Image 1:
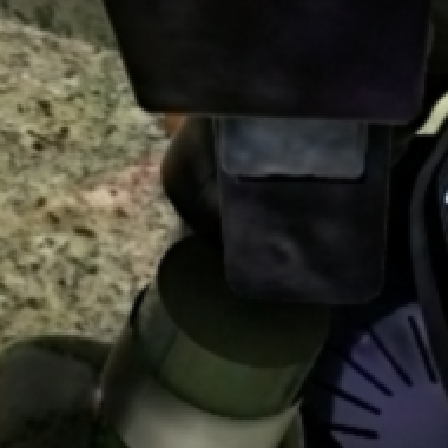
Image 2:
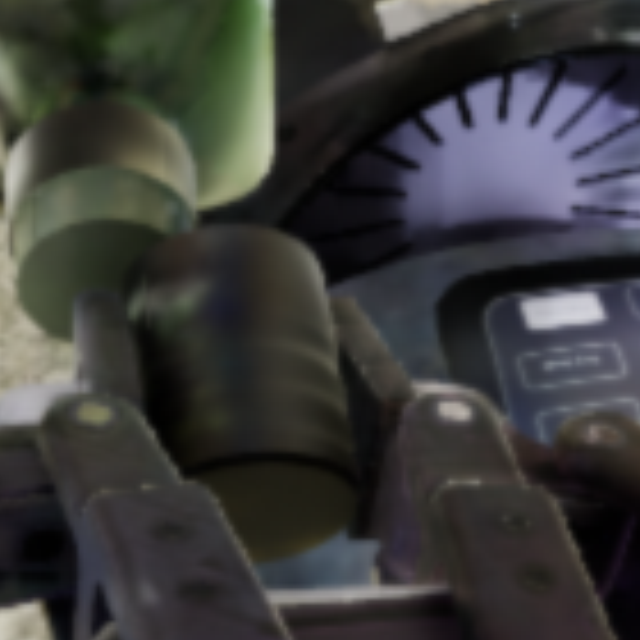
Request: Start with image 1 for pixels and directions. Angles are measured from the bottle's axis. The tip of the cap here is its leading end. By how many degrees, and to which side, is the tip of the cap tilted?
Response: 6° to the left
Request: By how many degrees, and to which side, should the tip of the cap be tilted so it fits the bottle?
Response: 6° to the right
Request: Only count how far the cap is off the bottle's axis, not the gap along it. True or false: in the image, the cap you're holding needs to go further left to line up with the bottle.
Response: False
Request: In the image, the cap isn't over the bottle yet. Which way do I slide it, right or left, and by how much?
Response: Right, 5.7 mm
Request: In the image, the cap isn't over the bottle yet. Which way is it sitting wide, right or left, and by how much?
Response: Left, 5.7 mm
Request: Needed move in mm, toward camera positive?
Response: 16.3 mm
